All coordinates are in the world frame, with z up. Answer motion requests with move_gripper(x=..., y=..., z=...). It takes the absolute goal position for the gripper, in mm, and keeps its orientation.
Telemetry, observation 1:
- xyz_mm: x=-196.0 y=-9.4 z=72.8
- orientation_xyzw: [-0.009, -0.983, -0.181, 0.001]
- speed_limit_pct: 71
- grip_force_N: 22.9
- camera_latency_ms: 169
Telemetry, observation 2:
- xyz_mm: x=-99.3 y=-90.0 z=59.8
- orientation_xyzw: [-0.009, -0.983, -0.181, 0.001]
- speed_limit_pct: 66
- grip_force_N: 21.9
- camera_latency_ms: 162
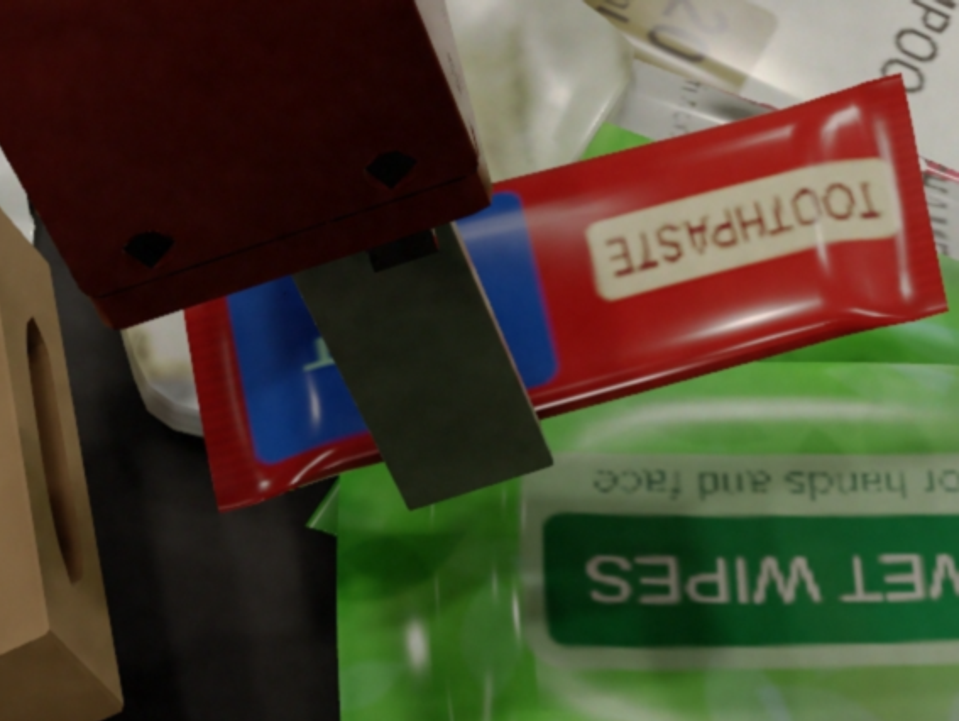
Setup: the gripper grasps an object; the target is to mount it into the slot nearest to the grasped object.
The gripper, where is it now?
x=-99.3 y=-90.0 z=59.8
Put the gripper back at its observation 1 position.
move_gripper(x=-196.0, y=-9.4, z=72.8)
